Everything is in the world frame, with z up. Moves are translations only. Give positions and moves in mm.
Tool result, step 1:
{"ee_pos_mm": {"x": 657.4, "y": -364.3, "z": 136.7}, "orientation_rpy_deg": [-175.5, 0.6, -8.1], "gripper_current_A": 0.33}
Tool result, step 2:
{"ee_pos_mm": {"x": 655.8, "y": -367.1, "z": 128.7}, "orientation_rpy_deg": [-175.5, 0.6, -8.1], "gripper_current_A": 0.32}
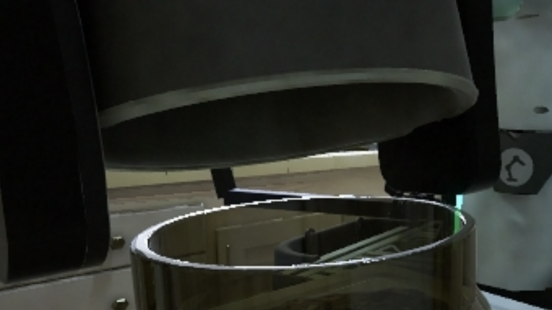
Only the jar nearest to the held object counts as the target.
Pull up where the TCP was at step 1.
{"x": 657.4, "y": -364.3, "z": 136.7}

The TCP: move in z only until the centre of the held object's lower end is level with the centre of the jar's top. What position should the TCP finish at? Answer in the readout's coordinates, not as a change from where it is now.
{"x": 655.8, "y": -367.1, "z": 117.5}
